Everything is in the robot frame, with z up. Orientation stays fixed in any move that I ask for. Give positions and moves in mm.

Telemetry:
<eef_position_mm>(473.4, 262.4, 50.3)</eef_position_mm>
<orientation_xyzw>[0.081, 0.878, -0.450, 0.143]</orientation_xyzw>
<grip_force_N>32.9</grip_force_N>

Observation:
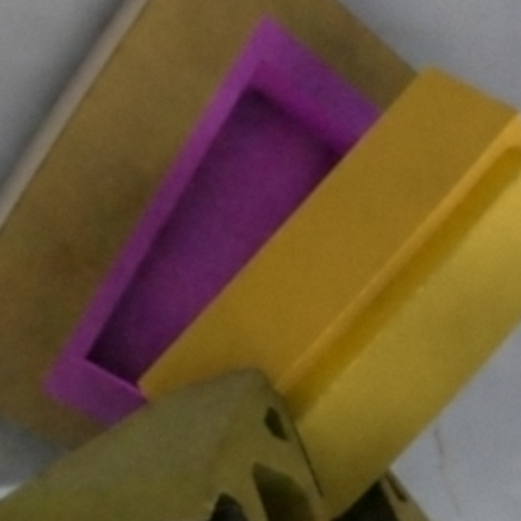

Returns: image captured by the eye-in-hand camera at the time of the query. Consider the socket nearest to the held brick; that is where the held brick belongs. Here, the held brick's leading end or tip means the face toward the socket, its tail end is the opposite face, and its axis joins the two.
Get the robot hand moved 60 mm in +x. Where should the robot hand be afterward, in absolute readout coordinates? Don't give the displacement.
(533.4, 262.4, 50.3)
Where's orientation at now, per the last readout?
[0.081, 0.878, -0.450, 0.143]
